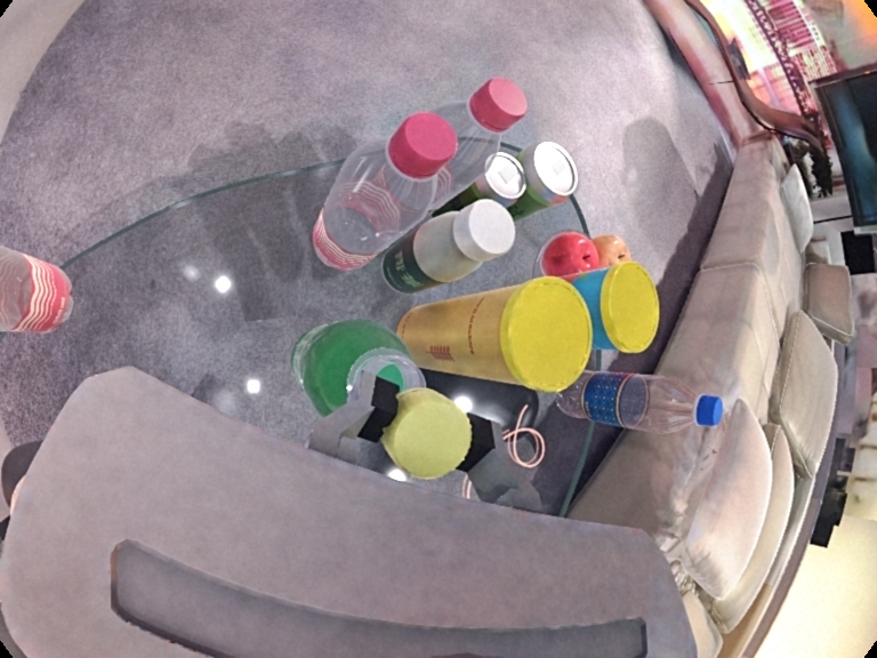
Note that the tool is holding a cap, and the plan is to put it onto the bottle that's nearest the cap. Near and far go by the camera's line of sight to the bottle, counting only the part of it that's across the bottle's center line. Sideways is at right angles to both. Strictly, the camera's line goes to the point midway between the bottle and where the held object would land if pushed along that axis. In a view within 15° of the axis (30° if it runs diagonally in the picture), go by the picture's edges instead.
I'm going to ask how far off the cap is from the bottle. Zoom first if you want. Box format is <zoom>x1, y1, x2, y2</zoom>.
<zoom>290, 330, 520, 560</zoom>
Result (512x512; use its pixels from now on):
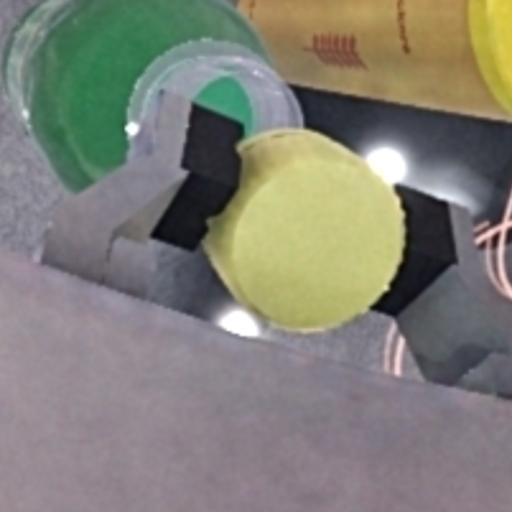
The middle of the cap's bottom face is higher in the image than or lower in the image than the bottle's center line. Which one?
lower
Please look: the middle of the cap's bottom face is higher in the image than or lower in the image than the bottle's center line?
lower
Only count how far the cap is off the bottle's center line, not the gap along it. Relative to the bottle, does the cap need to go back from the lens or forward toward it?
Forward toward the lens, 12.3 mm.
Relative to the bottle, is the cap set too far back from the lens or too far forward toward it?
Too far back from the lens, 12.3 mm.
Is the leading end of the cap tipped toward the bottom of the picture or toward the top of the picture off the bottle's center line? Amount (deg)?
up, 5 degrees
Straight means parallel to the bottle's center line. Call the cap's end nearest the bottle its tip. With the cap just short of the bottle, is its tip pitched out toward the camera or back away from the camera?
Back away from the camera
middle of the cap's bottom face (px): [286, 215]
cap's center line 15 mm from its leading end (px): [311, 239]
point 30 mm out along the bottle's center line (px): [307, 161]
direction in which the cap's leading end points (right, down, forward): [-0.31, 0.00, 0.95]
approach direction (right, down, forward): [-0.43, 0.03, 0.90]
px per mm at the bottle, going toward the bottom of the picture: 5.6
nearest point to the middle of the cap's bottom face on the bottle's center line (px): [250, 139]
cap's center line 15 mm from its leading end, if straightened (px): [322, 235]
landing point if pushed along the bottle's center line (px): [273, 208]
